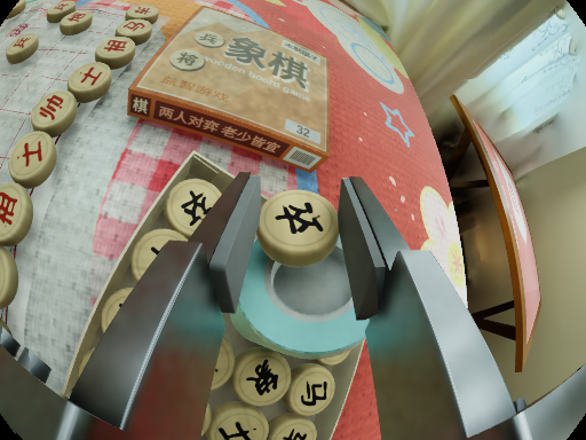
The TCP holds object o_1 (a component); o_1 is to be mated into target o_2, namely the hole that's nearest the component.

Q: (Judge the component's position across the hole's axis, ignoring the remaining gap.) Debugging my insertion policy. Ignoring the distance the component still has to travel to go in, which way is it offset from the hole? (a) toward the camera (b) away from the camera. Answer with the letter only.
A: b
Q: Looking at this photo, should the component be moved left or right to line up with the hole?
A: It should be moved right.
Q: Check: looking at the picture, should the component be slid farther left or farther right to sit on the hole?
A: Farther right
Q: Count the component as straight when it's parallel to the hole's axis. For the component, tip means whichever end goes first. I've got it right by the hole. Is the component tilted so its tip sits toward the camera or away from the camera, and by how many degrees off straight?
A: Tip away from the camera, 4°
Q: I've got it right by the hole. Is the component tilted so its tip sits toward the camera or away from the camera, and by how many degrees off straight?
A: Tip away from the camera, 4°
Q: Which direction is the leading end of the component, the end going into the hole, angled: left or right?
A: left
